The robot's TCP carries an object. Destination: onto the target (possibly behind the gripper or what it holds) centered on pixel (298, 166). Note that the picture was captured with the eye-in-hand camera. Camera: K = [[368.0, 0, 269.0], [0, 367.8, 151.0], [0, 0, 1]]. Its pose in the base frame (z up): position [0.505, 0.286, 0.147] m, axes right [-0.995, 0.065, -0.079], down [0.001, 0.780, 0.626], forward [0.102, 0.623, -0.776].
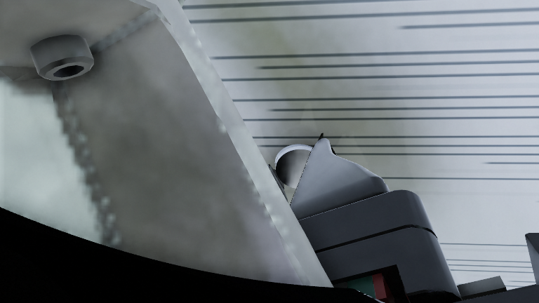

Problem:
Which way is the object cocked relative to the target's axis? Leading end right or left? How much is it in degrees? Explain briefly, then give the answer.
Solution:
Leading end at (300, 165)
10 mm back along its center line: (300, 180)
If it were straight, that would be at (300, 182)
The difference has a component of 0.2 px right
At about 2.62 px/mm, that's 0.2 / 2.62 = 0.1 mm
Its rear end leans asin(0.1 / 10) = 1° that way, so its leading end points left
=> Left, 1°
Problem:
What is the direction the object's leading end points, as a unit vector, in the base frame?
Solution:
[0.01, 0.09, -1.00]
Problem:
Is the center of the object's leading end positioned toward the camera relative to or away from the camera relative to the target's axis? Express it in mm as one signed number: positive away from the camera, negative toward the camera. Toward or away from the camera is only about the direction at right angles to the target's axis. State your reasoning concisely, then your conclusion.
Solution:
Leading end at (300, 165), target at (298, 166)
Gap along the axis ≈ 2.0 mm
Pushed straight on, it lands at (300, 161)
Its miss has a component of 4.5 px toward the camera
Scale that way ≈ 1.85 px/mm
Offset = 4.5 / 1.85 = 2.4 mm
=> -2.4
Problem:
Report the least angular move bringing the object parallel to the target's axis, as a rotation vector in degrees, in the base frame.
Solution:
[-5, 1, 0]
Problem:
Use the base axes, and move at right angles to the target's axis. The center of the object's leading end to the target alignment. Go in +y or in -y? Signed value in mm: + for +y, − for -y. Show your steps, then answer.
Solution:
Move right ≈ -0.6 mm, along [-1.00, 0.03, 0.00]
Move away from the camera ≈ 2.4 mm, along [0.03, 1.00, 0.00]
y: -0.6 × 0.03 + 2.4 × 1.0 = 2.4 mm
=> 2.4
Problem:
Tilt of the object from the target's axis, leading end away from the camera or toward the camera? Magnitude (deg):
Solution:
Away, 5°
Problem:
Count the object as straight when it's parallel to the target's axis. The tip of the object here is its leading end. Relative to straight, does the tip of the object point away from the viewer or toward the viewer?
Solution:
away
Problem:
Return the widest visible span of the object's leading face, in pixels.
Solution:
49 px
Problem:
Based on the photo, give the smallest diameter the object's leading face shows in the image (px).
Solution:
39 px
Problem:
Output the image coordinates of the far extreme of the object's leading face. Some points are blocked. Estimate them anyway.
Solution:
(299, 184)
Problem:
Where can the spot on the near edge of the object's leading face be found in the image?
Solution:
(300, 144)
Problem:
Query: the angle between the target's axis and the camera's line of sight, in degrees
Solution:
41°
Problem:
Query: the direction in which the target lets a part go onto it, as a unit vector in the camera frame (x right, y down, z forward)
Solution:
[0.08, -0.63, 0.78]
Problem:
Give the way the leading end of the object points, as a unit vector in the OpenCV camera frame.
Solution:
[0.07, -0.56, 0.83]
